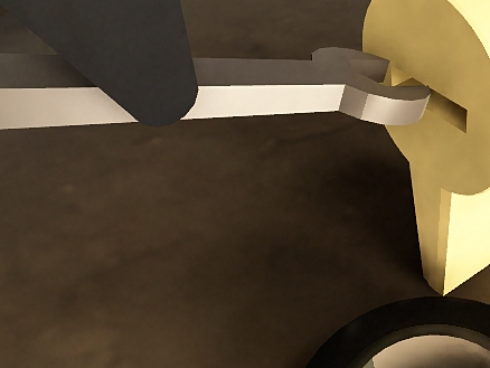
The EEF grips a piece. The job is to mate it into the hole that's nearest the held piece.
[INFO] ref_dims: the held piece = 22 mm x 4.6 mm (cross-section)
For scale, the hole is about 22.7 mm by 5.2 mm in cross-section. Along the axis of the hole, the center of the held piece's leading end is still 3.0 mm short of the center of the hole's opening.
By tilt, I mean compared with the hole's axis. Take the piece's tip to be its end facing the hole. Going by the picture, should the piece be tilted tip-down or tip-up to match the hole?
tip-up
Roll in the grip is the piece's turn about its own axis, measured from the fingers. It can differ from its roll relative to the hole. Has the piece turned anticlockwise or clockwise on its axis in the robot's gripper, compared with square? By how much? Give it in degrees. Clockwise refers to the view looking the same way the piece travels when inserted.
1° anticlockwise
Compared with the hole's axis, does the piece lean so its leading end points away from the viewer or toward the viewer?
away
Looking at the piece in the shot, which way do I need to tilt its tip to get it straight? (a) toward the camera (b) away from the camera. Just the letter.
a
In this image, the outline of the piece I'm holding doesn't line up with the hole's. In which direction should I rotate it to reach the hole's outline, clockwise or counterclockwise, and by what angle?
Counterclockwise, 5°.
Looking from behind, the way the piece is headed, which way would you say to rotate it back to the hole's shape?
Counterclockwise.
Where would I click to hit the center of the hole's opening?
[426, 97]
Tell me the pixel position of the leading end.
[405, 83]
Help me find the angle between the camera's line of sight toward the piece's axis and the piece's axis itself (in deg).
43
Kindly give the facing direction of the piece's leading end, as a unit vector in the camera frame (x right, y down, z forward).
[0.72, -0.20, 0.66]
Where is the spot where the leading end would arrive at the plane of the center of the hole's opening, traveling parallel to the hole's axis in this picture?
[417, 77]
